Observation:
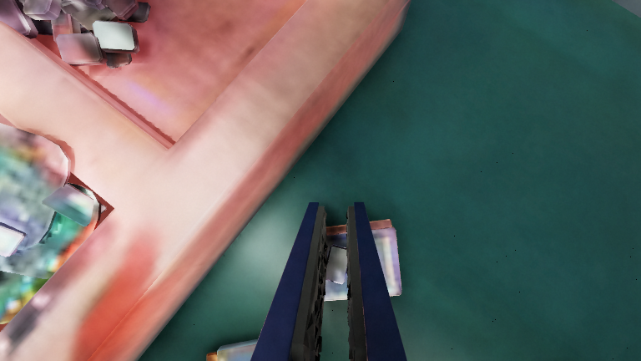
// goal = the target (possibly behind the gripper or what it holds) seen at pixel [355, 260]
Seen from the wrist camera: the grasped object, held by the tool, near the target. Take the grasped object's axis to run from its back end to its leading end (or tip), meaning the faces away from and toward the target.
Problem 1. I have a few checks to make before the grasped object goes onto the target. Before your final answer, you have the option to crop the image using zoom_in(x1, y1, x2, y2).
zoom_in(220, 151, 430, 361)
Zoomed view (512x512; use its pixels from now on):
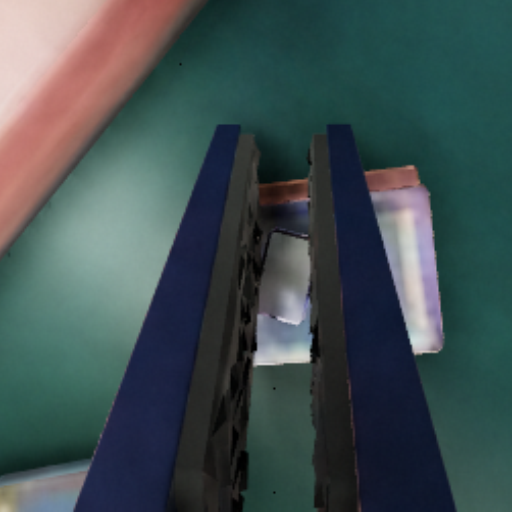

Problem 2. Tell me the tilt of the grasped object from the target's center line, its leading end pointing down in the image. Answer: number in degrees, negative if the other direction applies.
-1

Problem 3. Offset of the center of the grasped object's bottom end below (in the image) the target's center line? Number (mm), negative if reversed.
0.4

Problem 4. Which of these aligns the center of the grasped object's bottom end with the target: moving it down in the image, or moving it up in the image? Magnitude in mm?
0.4 mm up

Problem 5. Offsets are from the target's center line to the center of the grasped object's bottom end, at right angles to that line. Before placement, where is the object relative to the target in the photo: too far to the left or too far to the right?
It's too far to the left.

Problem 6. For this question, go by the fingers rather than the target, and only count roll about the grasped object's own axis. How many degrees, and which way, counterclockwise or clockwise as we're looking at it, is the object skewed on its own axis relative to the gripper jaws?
14 degrees clockwise

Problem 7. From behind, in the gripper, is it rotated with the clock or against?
with
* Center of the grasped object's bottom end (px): (286, 273)
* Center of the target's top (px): (329, 267)
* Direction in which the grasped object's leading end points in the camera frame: [0.10, 0.17, 0.98]

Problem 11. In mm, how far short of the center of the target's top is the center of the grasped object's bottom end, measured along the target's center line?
Can't tell exactly when looking along the axis: probably 0 to 11 mm. A look from the side would settle it.
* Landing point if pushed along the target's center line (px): (284, 270)
